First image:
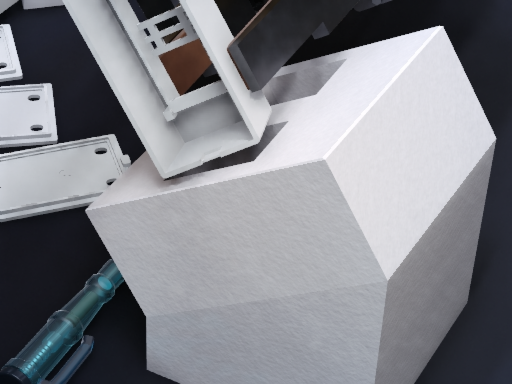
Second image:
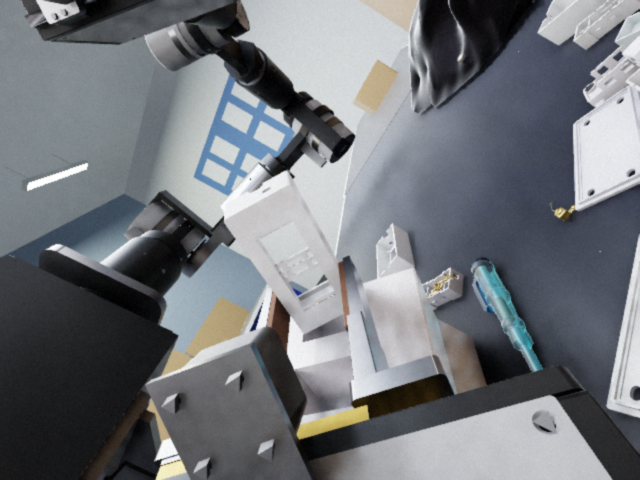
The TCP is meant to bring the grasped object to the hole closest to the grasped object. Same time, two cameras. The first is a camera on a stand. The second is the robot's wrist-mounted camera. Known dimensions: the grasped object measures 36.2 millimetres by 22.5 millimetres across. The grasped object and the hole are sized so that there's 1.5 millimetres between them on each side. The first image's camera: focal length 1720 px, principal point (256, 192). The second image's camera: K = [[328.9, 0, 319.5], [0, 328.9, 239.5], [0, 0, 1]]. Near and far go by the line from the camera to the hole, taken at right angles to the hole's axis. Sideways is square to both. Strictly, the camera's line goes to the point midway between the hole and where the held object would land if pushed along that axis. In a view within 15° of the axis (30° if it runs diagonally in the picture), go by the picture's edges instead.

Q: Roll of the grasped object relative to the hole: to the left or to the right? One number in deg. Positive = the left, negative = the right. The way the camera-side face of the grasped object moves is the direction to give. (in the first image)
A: -17.8
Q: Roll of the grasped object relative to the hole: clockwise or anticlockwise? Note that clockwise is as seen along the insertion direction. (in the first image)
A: Anticlockwise
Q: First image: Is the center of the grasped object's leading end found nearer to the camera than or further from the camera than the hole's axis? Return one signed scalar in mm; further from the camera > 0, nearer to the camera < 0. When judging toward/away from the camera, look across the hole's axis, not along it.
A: -4.4
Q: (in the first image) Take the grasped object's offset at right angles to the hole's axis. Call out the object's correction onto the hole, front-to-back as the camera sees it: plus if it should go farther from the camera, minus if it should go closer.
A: +4.4 mm
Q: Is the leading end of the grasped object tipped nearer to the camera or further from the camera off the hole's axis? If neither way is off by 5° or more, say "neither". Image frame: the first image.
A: neither
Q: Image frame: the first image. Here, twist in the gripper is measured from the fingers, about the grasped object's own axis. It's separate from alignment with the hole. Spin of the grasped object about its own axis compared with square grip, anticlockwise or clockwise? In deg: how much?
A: Anticlockwise, 10.9°
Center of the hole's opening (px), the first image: (227, 150)
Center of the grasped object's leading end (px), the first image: (220, 145)
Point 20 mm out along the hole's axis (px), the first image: (198, 97)
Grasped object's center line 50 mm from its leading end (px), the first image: (146, 9)
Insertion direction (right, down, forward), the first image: [0.45, 0.83, 0.32]
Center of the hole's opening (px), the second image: (333, 317)
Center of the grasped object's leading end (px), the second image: (327, 308)
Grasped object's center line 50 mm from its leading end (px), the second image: (284, 240)
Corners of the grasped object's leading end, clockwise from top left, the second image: (297, 311), (350, 283), (361, 305), (302, 336)
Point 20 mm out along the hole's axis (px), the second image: (317, 292)
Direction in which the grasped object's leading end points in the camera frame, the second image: [0.44, 0.78, 0.45]
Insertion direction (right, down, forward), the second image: [0.45, 0.77, 0.44]
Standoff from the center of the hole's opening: 3.9 mm
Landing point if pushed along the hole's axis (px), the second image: (330, 312)
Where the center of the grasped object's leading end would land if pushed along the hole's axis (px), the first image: (226, 156)
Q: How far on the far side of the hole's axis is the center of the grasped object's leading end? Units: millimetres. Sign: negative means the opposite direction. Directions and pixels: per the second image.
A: 4.6
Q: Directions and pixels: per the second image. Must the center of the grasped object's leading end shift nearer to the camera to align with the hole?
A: Yes
